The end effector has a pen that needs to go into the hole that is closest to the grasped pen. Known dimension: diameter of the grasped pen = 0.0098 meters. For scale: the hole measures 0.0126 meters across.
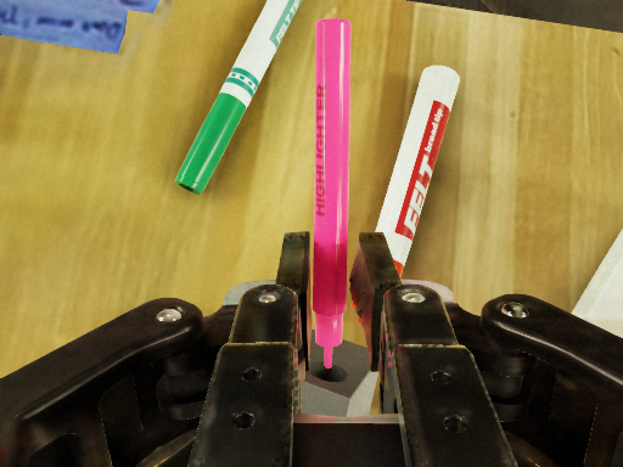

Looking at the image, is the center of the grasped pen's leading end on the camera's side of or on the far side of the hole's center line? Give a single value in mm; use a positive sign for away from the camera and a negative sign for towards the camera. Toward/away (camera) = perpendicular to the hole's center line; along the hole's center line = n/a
-2.4

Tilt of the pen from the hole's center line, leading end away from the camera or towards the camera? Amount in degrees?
away, 8°

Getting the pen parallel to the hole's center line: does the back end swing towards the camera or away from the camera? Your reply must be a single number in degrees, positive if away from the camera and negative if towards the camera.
8

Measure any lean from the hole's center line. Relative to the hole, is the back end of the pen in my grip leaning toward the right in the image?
No

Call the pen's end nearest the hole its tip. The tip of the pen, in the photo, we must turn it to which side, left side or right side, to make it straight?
left

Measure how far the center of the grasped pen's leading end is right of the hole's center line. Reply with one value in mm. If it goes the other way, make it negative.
-0.1

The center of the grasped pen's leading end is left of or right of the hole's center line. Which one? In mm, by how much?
left, 0.1 mm
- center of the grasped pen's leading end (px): (328, 368)
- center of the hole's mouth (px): (327, 371)
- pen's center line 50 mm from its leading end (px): (330, 209)
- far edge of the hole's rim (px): (329, 363)
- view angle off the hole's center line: 64°
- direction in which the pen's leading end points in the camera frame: [0.00, 0.95, 0.30]
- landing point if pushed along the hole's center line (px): (326, 375)
